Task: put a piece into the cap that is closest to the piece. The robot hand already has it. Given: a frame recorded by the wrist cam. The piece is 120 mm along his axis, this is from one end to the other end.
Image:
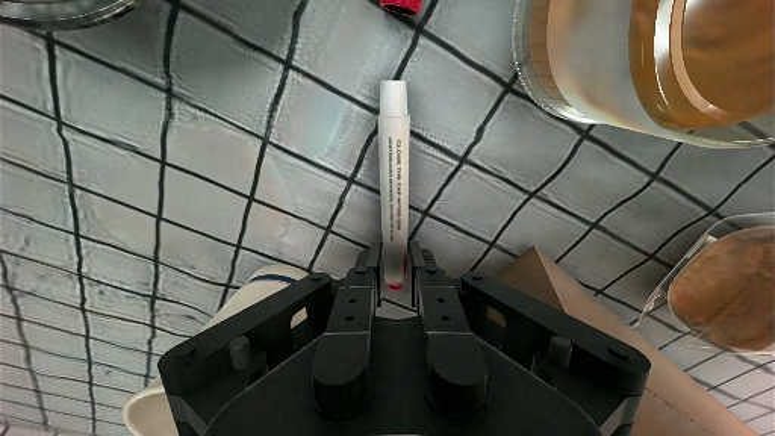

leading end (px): (393, 80)
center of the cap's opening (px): (399, 9)
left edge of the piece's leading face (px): (380, 80)
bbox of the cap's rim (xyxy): [382, 4, 416, 14]
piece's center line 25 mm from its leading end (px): (393, 139)
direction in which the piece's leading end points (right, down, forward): [-0.02, -0.87, -0.49]
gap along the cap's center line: 24.3 mm
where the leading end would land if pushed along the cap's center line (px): (405, 11)
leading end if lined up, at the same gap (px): (388, 79)

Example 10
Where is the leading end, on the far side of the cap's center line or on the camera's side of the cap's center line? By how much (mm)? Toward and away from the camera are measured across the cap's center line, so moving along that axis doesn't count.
Hard to tell from this view: somewhere between 2.0 mm to the camera's side and 10.0 mm to the far side. A closer look or another angle would help.

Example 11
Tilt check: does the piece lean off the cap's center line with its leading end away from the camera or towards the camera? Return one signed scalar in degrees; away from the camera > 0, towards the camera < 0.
0

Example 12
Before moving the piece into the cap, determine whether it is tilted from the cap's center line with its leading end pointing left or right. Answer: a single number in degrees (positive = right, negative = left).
-12

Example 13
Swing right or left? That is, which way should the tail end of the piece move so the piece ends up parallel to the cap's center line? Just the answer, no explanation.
left
